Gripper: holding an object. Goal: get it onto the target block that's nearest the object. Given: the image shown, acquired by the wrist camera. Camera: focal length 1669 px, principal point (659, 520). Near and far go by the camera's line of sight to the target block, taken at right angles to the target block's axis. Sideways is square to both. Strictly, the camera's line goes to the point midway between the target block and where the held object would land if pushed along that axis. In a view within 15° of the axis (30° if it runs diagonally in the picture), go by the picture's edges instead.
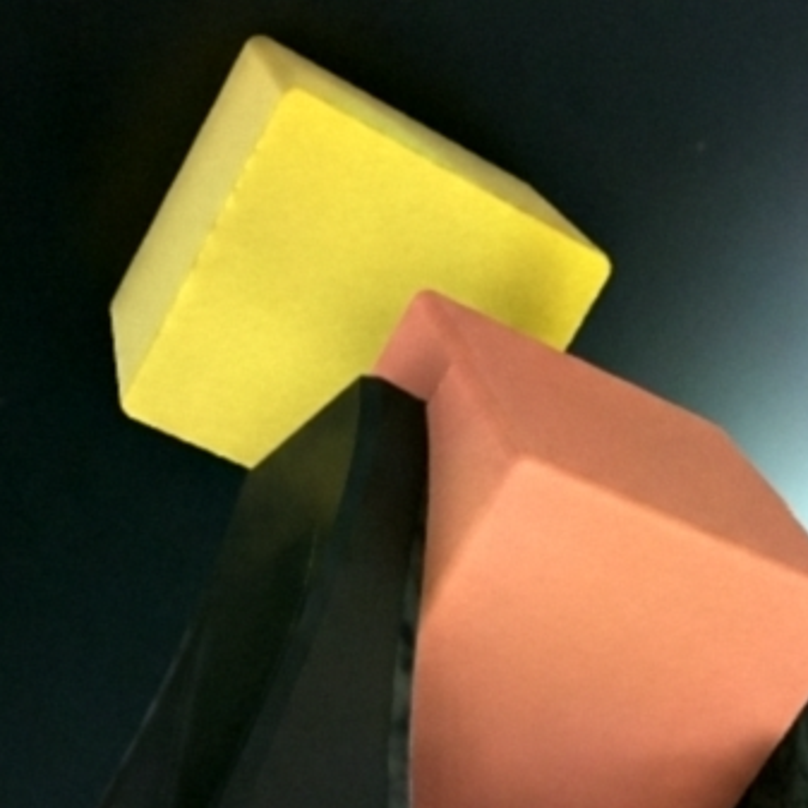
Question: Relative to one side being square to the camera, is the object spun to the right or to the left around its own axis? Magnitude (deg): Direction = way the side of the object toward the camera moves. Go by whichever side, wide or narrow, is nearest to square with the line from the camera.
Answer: left, 35 deg
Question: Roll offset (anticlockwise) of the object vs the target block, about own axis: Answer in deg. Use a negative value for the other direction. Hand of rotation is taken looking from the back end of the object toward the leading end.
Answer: +1
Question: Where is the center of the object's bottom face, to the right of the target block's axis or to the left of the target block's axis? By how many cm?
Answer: right, 0.04 cm
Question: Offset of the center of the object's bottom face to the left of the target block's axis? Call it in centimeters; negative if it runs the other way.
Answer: -0.04
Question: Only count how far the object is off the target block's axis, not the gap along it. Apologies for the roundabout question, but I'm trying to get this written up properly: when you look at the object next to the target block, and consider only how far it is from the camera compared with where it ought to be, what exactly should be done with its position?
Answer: Move it closer to the camera
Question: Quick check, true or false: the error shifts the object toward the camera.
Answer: False
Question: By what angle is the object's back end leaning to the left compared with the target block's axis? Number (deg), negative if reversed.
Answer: 0
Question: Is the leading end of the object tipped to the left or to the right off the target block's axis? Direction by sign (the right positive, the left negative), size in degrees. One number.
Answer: 0
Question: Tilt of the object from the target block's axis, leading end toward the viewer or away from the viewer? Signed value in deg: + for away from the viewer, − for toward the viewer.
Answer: -6
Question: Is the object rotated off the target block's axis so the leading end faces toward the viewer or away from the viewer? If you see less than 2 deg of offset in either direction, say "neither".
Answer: toward
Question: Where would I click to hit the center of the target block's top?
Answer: (374, 334)
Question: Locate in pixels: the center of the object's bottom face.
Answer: (482, 521)
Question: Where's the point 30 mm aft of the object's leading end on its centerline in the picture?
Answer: (587, 710)
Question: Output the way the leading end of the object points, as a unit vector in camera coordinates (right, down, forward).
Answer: [-0.35, -0.47, 0.81]
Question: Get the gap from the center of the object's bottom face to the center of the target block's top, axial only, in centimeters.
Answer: 1.74 cm
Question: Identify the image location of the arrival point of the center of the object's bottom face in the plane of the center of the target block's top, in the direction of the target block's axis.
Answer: (443, 451)
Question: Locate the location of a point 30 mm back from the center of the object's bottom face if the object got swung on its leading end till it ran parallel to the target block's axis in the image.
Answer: (571, 682)
